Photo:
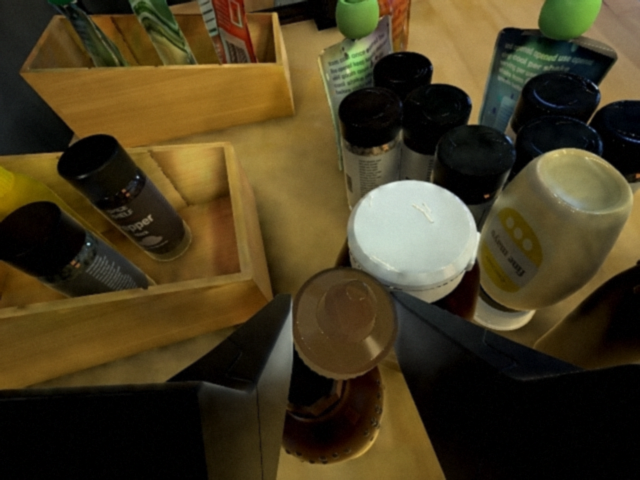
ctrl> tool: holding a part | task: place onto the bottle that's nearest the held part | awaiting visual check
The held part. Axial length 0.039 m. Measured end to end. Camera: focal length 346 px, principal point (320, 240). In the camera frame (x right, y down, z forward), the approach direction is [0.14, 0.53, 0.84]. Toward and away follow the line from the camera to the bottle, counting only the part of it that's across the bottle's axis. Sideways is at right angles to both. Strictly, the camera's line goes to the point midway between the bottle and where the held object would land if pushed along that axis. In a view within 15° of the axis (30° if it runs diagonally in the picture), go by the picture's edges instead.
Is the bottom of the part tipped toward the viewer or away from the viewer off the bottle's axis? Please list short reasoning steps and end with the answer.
Bottom at (339, 328)
30 mm back along its center line: (351, 301)
If it were straight, that would be at (328, 290)
The difference has a component of 20.5 px toward the viewer
At about 3.86 px/mm, that's 20.5 / 3.86 = 5.3 mm
Its rear end leans asin(5.3 / 30) = 10° that way, so its bottom points away from the viewer
Answer: Away
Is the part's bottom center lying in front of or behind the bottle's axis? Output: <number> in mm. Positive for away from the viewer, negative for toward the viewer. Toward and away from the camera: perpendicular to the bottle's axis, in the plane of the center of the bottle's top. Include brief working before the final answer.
Bottom at (339, 328), bottle at (303, 369)
Gap along the axis ≈ 7.3 mm
Pushed straight on, it lands at (341, 335)
Its miss has a component of 10.9 px away from the viewer
Scale that way ≈ 3.03 px/mm
Offset = 10.9 / 3.03 = 3.6 mm
Answer: +3.6
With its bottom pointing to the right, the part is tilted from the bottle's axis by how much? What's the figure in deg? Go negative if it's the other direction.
-7
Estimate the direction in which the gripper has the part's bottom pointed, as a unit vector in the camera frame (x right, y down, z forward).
[-0.05, 0.44, 0.90]
